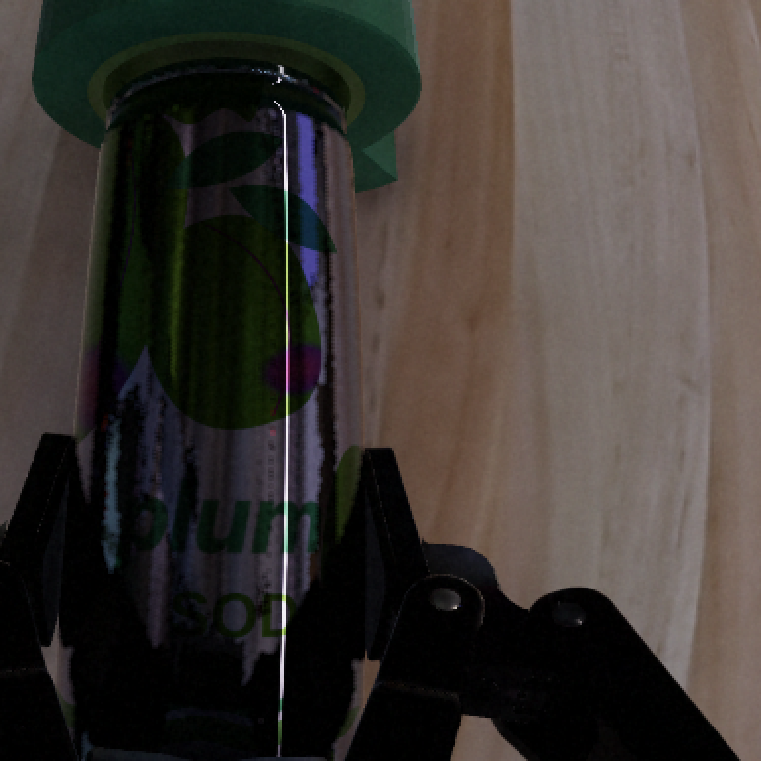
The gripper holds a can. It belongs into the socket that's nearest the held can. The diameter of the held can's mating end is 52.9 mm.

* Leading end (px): (226, 123)
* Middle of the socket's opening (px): (226, 103)
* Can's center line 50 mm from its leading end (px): (221, 351)
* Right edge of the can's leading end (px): (345, 124)
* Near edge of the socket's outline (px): (227, 40)
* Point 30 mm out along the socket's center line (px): (223, 235)
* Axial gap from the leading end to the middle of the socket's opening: 5 mm
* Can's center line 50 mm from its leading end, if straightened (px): (220, 355)
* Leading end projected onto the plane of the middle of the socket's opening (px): (226, 103)
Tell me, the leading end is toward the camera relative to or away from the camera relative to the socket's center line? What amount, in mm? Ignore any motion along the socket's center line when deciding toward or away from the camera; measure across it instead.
0 mm
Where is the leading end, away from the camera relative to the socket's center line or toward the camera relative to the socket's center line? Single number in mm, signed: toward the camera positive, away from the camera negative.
0
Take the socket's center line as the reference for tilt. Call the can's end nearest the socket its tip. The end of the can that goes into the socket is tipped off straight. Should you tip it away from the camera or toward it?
toward
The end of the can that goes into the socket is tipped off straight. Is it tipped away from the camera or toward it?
away
